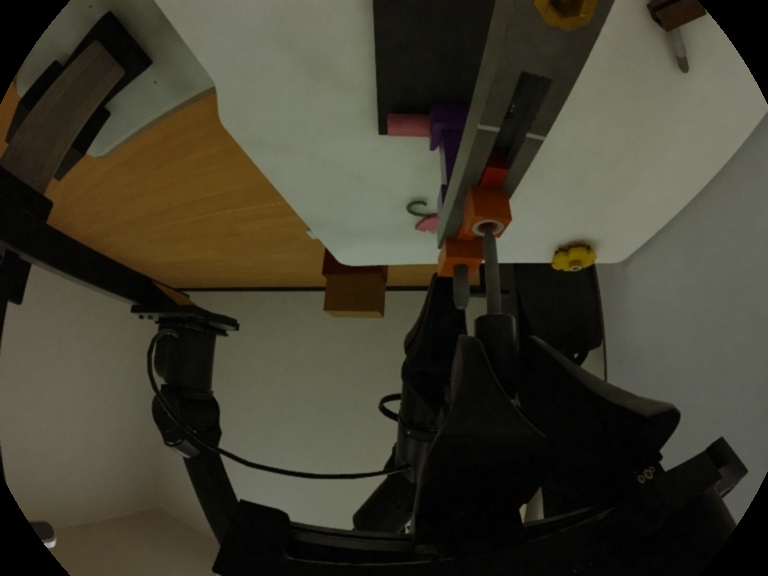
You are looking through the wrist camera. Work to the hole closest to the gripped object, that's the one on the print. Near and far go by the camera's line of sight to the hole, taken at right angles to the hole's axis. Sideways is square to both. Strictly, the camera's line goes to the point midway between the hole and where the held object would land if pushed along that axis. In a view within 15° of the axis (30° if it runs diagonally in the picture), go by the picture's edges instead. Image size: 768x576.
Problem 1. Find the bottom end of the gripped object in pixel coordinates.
(488, 229)

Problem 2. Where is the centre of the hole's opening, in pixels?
(488, 228)

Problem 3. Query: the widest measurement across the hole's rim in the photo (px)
21

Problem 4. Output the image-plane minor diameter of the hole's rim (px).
10

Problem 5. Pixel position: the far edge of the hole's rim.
(488, 233)

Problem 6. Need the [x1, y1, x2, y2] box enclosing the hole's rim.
[477, 222, 498, 233]

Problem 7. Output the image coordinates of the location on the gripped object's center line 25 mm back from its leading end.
(492, 282)

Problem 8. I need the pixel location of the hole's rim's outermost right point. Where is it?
(498, 227)

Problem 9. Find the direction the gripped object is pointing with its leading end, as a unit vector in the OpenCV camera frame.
[0.05, -0.96, 0.29]

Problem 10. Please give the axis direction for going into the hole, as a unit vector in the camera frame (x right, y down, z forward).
[0.05, -0.95, 0.30]

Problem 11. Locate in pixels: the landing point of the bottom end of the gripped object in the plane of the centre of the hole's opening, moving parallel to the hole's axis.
(487, 225)

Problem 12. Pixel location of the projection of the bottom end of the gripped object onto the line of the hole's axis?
(488, 231)

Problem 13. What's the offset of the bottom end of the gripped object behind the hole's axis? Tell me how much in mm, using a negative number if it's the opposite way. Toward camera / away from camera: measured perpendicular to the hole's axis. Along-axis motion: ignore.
-2.1

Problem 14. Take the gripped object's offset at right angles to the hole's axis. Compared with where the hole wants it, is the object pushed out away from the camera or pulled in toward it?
Pulled in
